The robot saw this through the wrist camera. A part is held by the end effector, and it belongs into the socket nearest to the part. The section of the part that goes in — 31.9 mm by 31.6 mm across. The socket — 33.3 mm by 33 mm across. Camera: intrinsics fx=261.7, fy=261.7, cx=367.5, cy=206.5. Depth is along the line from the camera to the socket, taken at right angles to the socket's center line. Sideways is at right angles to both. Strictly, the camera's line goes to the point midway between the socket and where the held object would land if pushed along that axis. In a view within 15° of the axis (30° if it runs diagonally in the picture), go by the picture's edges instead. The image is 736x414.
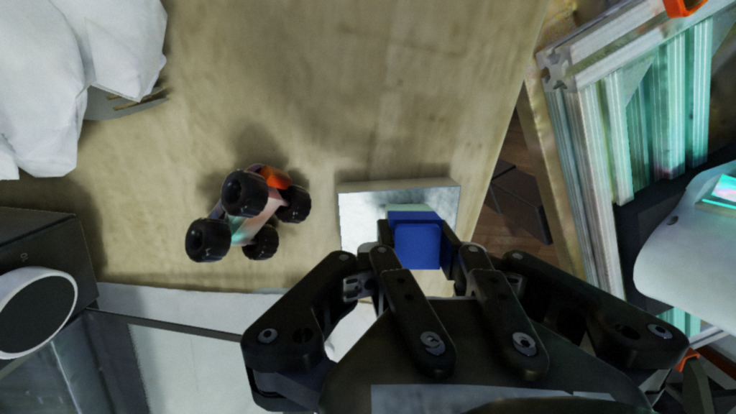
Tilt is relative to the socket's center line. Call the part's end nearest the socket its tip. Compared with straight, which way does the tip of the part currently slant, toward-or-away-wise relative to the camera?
Away from the camera

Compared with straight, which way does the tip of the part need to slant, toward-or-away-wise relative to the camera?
Toward the camera

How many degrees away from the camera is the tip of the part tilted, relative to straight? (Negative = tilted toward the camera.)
12.1°

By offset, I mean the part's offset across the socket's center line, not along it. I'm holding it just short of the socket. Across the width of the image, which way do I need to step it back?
To the left.

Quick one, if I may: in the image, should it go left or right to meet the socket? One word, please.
left

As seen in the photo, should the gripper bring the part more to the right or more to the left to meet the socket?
It should bring it more to the left.
